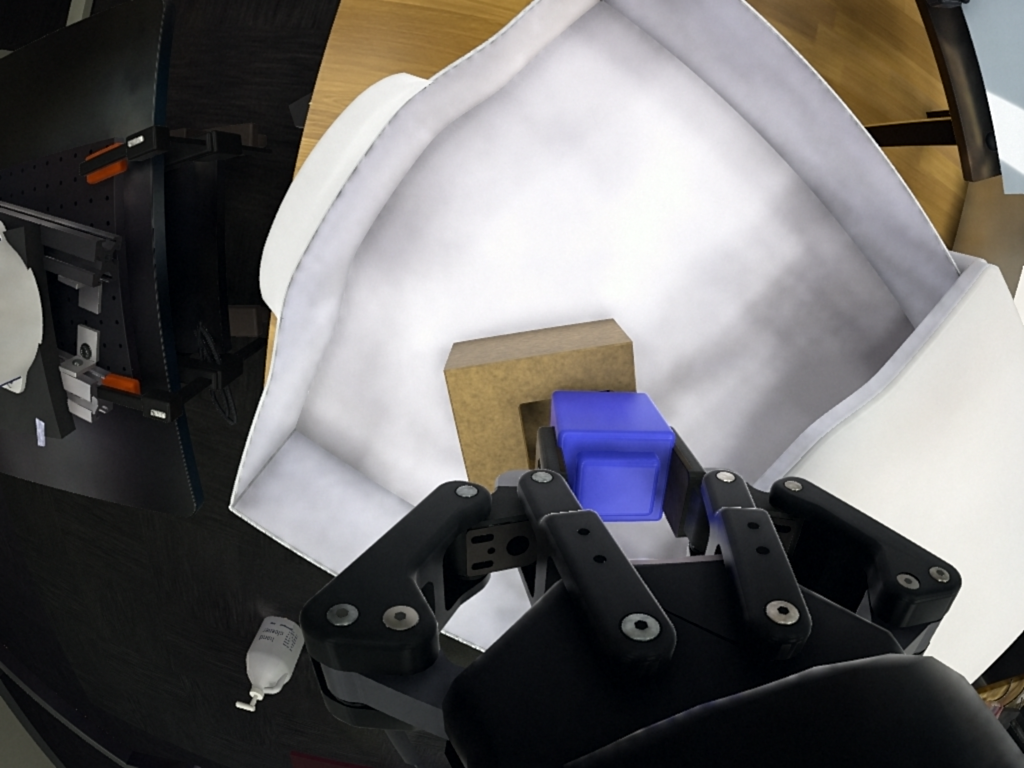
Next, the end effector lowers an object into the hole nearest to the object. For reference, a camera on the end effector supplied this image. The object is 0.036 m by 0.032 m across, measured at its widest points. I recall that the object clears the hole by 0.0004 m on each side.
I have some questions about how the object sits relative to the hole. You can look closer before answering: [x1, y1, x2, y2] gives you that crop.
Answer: [430, 310, 670, 550]
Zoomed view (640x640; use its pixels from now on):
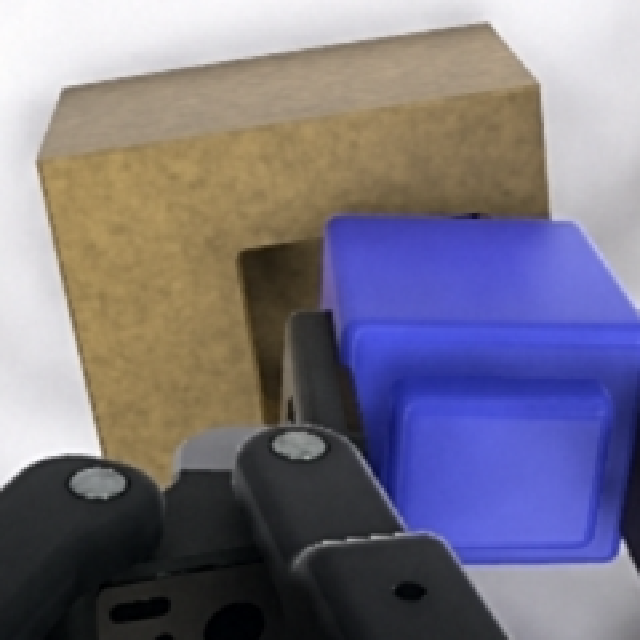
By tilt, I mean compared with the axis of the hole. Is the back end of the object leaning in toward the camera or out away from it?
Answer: toward
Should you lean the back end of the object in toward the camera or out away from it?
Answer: away
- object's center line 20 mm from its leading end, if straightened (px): (471, 389)
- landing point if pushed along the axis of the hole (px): (443, 312)
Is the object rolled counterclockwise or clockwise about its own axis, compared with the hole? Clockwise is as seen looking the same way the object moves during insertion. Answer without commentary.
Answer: clockwise
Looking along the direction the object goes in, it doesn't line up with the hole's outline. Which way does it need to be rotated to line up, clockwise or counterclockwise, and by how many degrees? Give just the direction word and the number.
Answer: counterclockwise 10
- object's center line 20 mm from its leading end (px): (467, 382)
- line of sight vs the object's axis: 24 degrees
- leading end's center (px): (446, 321)
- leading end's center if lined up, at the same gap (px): (379, 344)
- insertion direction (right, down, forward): [-0.01, -0.35, 0.94]
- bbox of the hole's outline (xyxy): [233, 210, 509, 449]
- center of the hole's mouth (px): (377, 334)
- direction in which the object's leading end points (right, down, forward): [0.02, -0.31, 0.95]
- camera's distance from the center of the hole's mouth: 19.6 cm
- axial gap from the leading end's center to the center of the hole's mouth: 3 mm
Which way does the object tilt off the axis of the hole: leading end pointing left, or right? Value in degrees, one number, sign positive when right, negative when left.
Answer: 1
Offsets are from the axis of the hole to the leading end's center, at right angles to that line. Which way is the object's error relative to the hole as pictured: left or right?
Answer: Right
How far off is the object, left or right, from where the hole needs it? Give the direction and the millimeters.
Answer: 10 mm right
